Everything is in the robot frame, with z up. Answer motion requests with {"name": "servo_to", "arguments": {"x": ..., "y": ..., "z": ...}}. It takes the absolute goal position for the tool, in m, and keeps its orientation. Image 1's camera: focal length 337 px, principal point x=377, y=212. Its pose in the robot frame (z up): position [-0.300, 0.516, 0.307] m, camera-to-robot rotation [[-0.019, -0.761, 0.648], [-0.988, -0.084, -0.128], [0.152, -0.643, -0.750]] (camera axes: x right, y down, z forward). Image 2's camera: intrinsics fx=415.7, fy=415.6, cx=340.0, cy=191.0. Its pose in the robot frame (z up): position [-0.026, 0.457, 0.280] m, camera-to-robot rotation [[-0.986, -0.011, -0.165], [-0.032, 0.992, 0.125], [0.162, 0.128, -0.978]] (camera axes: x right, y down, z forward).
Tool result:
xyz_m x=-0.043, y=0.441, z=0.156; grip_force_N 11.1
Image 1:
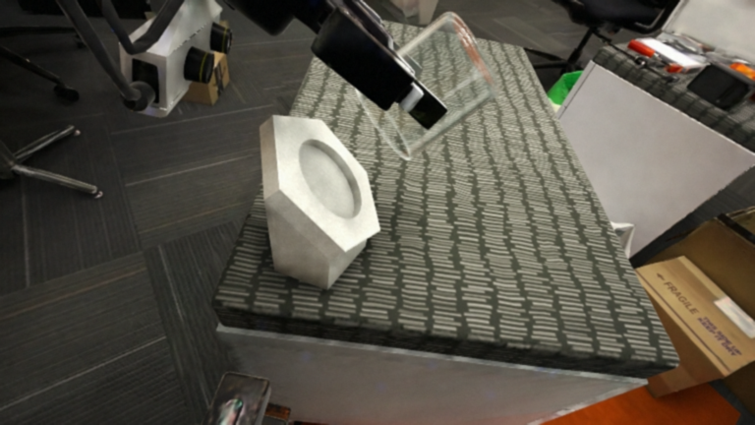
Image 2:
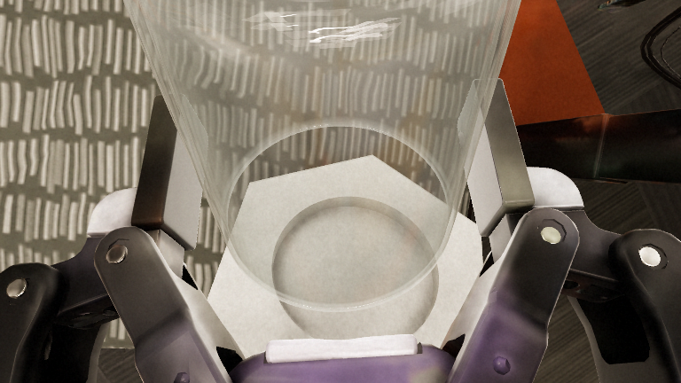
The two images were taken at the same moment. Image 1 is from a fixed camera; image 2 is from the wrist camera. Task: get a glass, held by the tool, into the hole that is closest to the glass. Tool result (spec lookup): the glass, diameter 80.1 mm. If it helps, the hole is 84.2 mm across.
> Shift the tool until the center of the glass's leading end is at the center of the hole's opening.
{"name": "servo_to", "arguments": {"x": -0.063, "y": 0.481, "z": 0.102}}
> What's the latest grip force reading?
11.1 N
